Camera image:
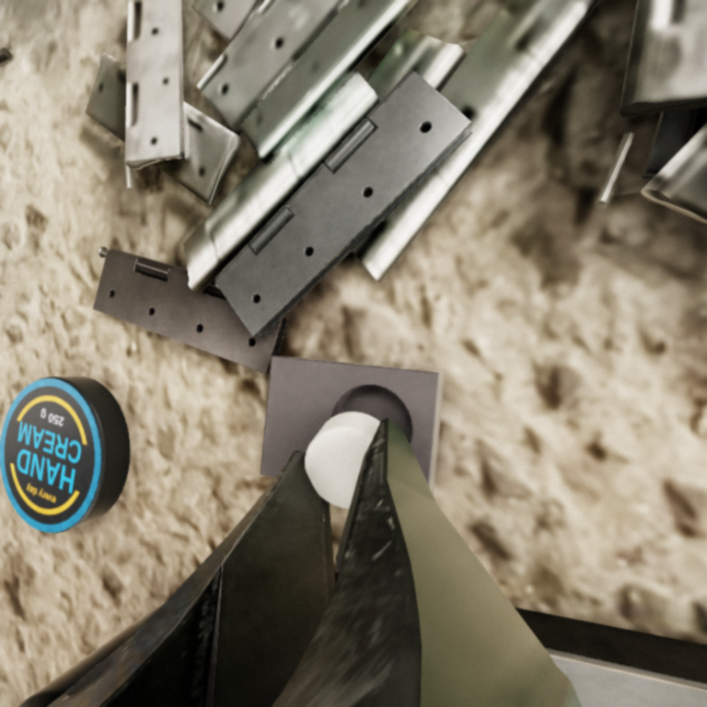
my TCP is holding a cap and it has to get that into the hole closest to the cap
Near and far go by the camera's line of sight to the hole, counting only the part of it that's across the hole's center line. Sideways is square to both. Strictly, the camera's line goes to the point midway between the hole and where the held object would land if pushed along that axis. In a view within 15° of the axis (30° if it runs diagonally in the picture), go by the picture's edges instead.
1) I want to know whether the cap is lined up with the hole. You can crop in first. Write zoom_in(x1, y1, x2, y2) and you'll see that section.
zoom_in(250, 340, 460, 550)
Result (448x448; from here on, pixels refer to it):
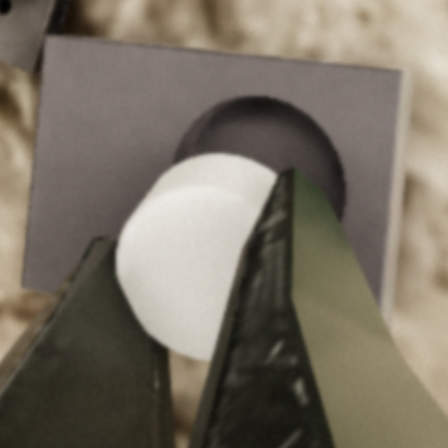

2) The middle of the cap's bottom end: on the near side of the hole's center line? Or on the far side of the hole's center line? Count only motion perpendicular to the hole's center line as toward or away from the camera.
far side

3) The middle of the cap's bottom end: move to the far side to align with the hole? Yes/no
no

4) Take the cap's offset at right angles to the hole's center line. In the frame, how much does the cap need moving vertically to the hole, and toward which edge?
4.4 mm, toward the top edge

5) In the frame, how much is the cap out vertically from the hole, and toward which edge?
4.4 mm, toward the bottom edge

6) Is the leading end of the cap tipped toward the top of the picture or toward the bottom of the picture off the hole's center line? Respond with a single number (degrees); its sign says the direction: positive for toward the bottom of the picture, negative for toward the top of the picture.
-15

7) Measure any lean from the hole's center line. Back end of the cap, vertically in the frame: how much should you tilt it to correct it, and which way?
15°, up

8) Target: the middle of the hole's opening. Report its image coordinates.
(254, 187)

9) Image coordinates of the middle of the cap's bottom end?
(226, 233)

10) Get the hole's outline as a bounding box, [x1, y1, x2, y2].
[170, 95, 346, 279]

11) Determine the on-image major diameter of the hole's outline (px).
186 px

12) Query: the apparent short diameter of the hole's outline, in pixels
172 px

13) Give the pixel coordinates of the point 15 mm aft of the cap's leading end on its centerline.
(205, 278)

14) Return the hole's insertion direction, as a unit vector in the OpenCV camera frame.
[0.33, 0.04, 0.94]

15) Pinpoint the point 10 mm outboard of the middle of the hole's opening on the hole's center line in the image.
(237, 196)

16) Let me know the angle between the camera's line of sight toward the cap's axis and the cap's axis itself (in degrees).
30°

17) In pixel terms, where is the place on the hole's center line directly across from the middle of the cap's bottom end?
(245, 192)

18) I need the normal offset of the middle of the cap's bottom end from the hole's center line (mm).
8.0 mm
